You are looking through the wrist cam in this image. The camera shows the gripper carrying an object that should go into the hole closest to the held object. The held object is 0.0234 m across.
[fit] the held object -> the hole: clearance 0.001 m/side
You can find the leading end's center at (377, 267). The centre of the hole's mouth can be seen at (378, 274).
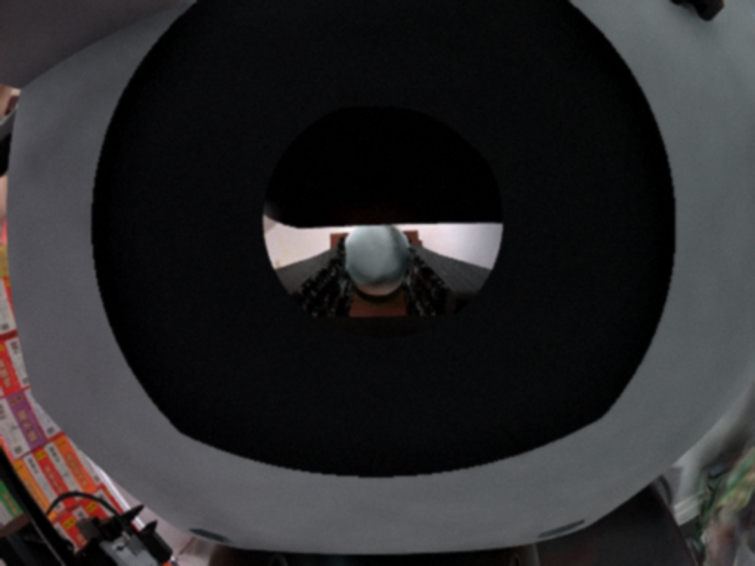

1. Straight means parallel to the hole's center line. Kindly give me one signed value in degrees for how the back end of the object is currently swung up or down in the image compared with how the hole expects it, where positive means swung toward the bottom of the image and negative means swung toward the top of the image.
-3°
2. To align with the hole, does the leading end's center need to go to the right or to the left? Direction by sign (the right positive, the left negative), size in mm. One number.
0.3
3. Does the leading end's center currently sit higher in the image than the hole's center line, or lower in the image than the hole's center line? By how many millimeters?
higher, 2.0 mm
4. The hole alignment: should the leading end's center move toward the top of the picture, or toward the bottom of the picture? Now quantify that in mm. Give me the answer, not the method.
down, 2.0 mm
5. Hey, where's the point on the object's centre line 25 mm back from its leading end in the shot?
(376, 251)
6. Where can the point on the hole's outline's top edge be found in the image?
(378, 245)
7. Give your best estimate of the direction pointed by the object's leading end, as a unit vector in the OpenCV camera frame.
[0.02, 0.17, 0.99]
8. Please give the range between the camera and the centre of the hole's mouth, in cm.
14.8 cm
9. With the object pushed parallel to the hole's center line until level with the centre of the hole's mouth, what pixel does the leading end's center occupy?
(377, 269)
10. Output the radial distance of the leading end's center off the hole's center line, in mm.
2.0 mm
